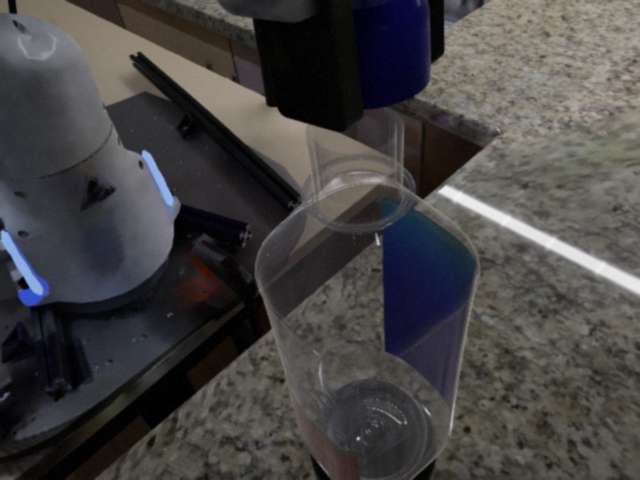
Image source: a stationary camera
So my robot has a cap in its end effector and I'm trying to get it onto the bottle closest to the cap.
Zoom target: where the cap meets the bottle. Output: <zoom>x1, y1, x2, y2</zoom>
<zoom>250, 0, 540, 290</zoom>
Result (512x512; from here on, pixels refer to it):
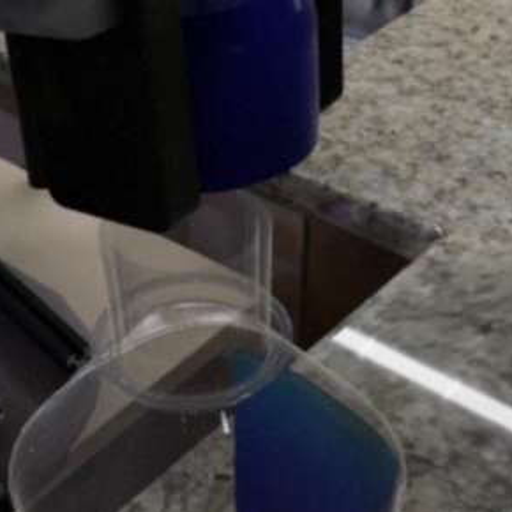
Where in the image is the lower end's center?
[208, 140]
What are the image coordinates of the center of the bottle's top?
[184, 225]
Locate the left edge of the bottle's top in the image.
[97, 230]
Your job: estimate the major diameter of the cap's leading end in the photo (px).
218
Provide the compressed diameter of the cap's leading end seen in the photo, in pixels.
99
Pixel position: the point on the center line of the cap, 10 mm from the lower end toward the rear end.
[204, 71]
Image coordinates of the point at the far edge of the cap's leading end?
[205, 95]
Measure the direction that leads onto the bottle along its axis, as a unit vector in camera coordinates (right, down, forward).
[0.09, 0.69, 0.71]
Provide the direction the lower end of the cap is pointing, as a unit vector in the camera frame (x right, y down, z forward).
[0.12, 0.73, 0.67]
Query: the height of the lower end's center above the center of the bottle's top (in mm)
10.0
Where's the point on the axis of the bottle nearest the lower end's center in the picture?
[180, 164]
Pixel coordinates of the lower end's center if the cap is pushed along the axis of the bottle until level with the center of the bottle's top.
[210, 201]
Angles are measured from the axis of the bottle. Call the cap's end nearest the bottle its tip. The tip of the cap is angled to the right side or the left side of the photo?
It is angled to the right side.
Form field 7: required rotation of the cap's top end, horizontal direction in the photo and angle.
Right, 2°
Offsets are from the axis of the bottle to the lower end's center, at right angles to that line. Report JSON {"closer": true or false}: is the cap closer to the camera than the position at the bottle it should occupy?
{"closer": false}
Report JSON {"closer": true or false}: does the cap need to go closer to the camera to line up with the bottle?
{"closer": true}
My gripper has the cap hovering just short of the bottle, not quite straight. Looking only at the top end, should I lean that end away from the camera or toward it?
Toward the camera.
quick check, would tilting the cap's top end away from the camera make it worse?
yes
